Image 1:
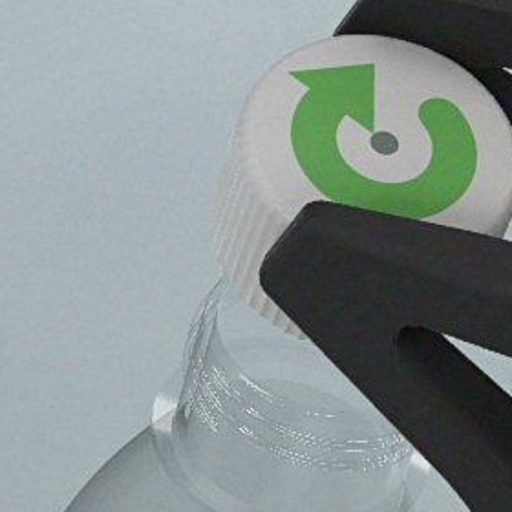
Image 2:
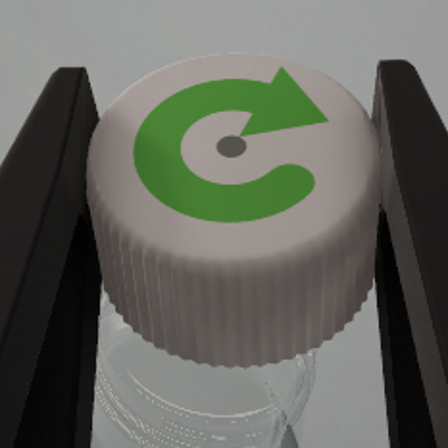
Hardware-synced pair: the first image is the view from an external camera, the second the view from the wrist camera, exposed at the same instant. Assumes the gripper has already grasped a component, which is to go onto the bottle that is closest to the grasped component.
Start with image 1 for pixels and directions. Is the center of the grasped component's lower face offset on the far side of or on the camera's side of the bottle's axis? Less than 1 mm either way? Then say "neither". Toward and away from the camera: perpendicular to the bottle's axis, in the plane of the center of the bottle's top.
neither

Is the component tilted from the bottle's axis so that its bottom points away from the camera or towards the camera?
away

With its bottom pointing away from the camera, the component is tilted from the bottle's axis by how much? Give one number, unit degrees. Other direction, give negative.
13.5
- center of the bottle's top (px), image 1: [324, 332]
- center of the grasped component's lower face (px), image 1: [350, 233]
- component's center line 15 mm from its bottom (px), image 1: [380, 153]
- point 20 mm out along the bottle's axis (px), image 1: [365, 198]
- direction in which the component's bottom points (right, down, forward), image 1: [-0.26, 0.62, 0.74]
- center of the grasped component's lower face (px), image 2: [236, 249]
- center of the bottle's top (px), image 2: [207, 324]
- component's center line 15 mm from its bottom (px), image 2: [232, 159]
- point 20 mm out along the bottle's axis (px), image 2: [242, 218]
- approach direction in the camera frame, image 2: [-0.15, 0.70, 0.70]
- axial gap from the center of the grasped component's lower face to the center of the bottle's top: 14.2 mm
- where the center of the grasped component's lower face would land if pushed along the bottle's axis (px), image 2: [212, 322]
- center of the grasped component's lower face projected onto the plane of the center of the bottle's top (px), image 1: [322, 328]

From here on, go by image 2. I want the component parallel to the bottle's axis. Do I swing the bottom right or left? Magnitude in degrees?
left, 12.7°

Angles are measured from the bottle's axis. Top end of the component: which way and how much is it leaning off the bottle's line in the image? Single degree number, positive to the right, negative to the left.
-12.7°

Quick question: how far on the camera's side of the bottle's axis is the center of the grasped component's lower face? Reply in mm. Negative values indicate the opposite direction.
-0.5
